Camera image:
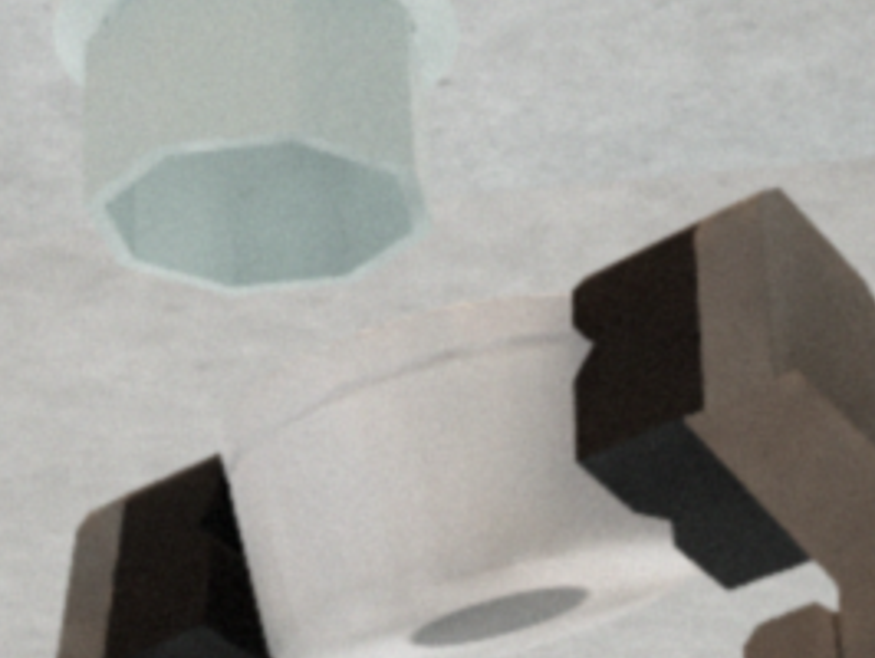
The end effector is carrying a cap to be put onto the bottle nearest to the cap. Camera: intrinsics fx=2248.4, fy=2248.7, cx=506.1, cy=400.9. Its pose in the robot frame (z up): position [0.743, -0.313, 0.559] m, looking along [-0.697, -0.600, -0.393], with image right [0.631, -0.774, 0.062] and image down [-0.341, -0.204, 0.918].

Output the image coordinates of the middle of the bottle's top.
x=262, y=219
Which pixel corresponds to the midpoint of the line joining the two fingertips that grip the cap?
x=466, y=390
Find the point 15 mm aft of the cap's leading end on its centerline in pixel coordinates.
x=490, y=584
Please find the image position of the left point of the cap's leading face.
x=216, y=435
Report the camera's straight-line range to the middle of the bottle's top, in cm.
16.9 cm
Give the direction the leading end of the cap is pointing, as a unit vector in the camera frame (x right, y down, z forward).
[-0.26, -0.92, 0.29]
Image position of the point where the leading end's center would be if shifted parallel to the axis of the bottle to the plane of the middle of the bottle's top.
x=425, y=191
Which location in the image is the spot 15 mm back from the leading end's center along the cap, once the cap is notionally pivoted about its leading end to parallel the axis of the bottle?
x=447, y=585
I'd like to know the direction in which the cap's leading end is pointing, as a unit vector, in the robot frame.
[-0.05, 0.22, -0.98]
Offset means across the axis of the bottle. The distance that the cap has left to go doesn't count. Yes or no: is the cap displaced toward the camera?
Yes
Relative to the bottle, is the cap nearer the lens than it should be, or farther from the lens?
Nearer
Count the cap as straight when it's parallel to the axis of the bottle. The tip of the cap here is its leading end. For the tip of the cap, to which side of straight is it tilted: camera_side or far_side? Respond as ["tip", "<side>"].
["tip", "camera_side"]
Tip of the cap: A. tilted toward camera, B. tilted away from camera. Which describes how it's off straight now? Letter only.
A
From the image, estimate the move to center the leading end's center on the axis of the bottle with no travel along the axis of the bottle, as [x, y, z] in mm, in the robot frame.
[-10.1, 7.6, 0.0]
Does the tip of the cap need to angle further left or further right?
Further right
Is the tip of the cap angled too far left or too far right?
Too far left
